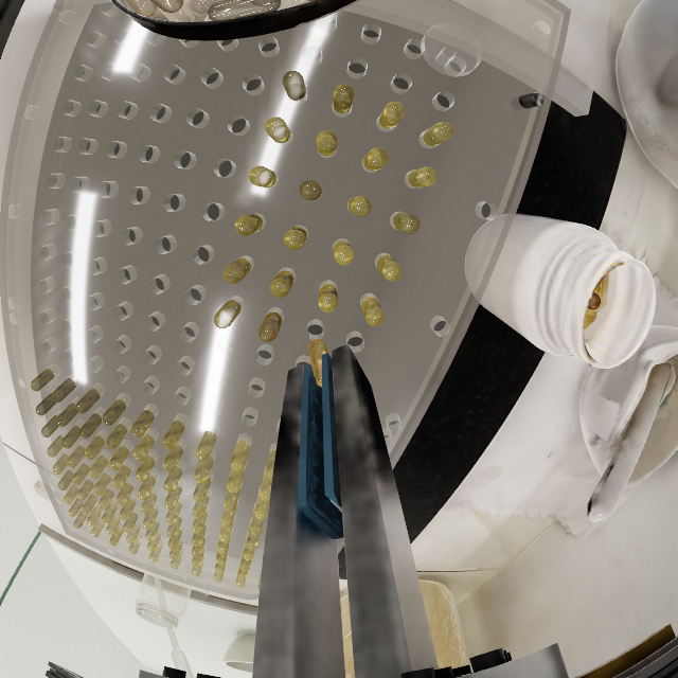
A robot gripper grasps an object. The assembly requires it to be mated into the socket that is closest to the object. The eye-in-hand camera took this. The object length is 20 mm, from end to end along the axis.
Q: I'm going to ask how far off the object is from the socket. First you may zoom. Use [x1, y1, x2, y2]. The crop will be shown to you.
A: [260, 320, 370, 430]
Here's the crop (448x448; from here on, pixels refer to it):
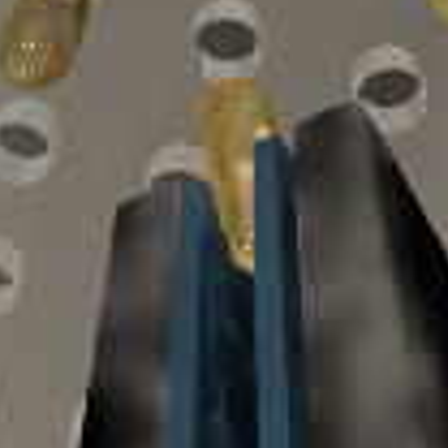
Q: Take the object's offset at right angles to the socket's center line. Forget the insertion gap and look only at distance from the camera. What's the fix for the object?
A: Move it toward the camera.
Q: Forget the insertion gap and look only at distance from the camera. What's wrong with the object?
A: Too far from the camera.
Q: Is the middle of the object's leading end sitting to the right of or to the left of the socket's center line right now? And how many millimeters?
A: Right, 0.5 mm
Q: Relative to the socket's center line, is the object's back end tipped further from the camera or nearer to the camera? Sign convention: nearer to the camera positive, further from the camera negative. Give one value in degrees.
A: -20
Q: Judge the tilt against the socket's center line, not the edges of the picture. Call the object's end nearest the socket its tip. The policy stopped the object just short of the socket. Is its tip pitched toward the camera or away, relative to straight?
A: Its tip is pitched toward the camera.
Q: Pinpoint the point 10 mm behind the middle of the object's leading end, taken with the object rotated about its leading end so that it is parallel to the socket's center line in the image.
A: (223, 140)
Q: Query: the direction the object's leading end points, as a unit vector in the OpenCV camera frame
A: [-0.21, -0.69, 0.69]
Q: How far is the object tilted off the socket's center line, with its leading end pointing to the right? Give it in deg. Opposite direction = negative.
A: -13
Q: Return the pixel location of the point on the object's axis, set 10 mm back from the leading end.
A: (248, 175)
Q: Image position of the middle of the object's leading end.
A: (227, 88)
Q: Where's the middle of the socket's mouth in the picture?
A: (225, 52)
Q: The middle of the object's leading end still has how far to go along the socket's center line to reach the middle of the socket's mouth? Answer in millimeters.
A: 3.9 mm
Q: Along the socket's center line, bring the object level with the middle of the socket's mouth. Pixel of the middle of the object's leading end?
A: (229, 70)
